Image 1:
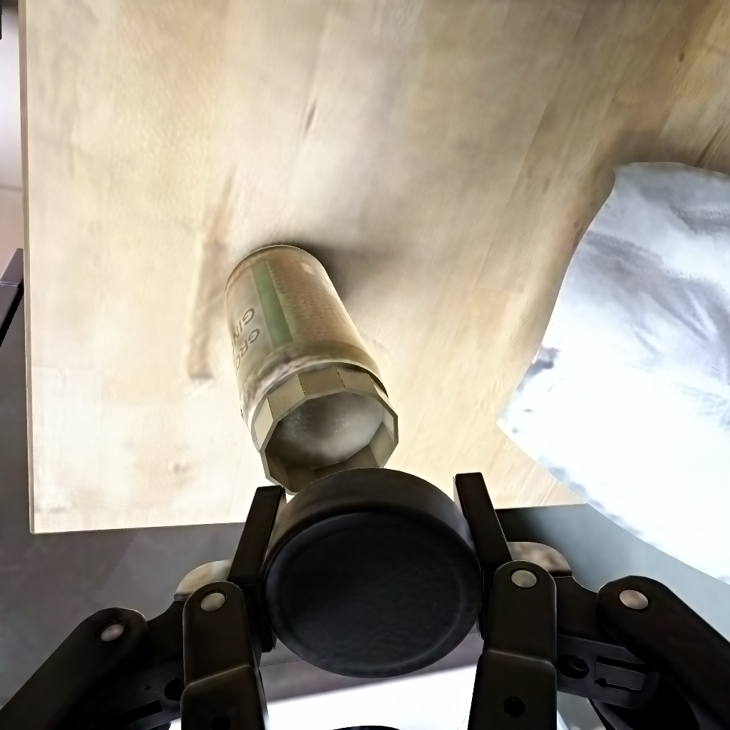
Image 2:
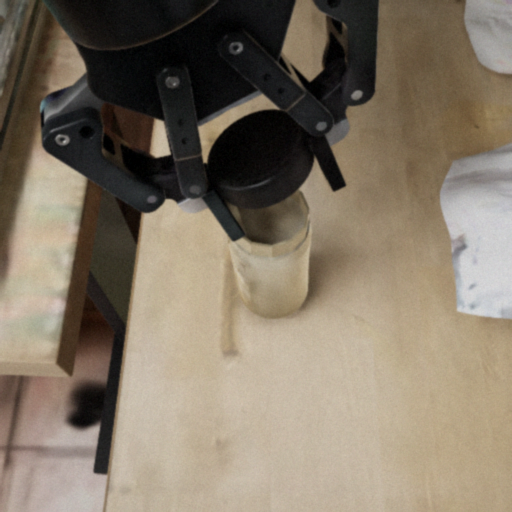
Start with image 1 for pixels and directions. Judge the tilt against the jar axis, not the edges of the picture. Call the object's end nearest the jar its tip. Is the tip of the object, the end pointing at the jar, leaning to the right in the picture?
Yes
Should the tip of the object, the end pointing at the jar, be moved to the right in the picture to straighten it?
No
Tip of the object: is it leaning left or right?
Right.
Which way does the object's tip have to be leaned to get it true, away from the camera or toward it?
Toward
